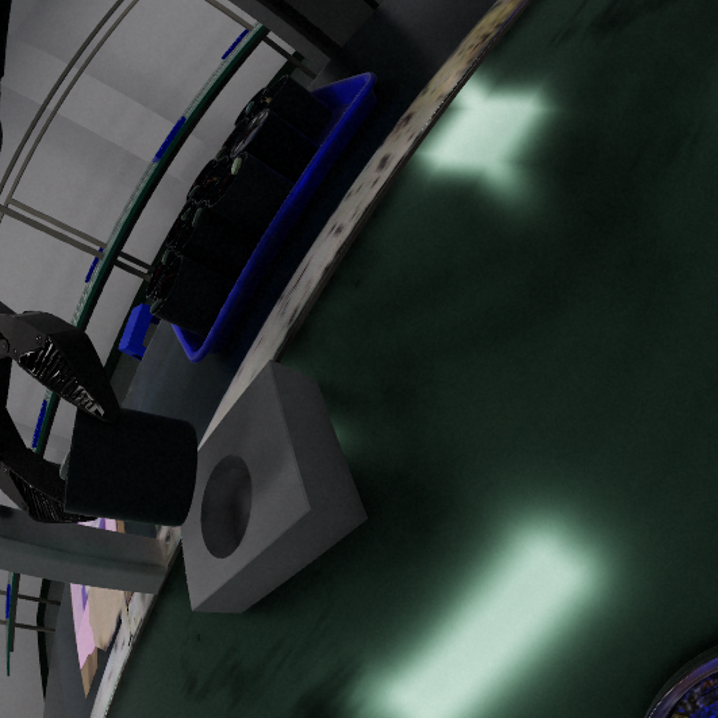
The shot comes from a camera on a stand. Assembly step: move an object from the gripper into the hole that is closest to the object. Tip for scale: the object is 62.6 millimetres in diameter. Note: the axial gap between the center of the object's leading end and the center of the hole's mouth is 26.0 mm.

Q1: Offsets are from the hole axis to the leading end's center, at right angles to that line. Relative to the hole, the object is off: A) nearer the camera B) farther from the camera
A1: B
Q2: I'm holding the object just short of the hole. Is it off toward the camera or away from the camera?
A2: It's off away from the camera.
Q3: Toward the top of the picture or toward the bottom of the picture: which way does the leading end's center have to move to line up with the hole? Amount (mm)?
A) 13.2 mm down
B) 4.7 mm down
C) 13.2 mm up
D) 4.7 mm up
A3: A
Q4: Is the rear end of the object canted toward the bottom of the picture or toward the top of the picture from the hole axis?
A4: down
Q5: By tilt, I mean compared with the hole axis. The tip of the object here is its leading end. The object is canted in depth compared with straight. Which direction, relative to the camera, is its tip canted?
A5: Toward the camera
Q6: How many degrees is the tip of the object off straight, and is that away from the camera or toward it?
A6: 8°, toward the camera
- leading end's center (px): (183, 474)
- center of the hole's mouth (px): (223, 505)
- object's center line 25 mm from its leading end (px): (143, 467)
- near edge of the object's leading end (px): (197, 476)
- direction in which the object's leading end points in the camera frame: [0.75, 0.21, 0.62]
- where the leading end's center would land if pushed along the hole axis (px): (221, 483)
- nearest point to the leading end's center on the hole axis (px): (184, 497)
